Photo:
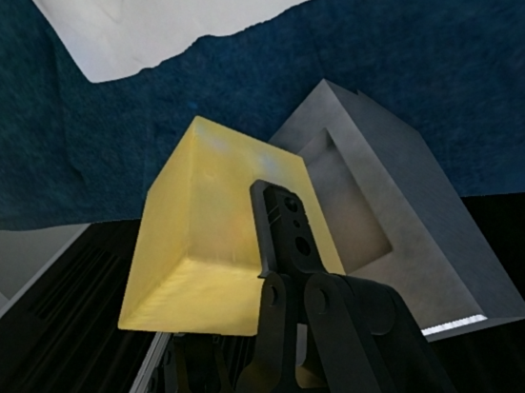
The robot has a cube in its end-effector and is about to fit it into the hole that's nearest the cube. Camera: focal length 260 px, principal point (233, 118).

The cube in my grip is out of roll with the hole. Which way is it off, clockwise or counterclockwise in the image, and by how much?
Counterclockwise, by 2°.

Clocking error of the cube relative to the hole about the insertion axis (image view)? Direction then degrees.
CCW 2 deg

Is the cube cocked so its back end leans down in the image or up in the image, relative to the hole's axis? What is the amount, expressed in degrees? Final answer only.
5° up

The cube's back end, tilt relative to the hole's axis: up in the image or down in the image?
up

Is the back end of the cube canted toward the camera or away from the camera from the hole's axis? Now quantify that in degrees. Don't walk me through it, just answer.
1° away
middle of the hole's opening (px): (306, 211)
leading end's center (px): (279, 241)
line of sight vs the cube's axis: 52°
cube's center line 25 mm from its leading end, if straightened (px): (242, 236)
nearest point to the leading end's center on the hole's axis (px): (286, 207)
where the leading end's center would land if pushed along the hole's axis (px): (301, 243)
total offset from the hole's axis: 18.4 mm
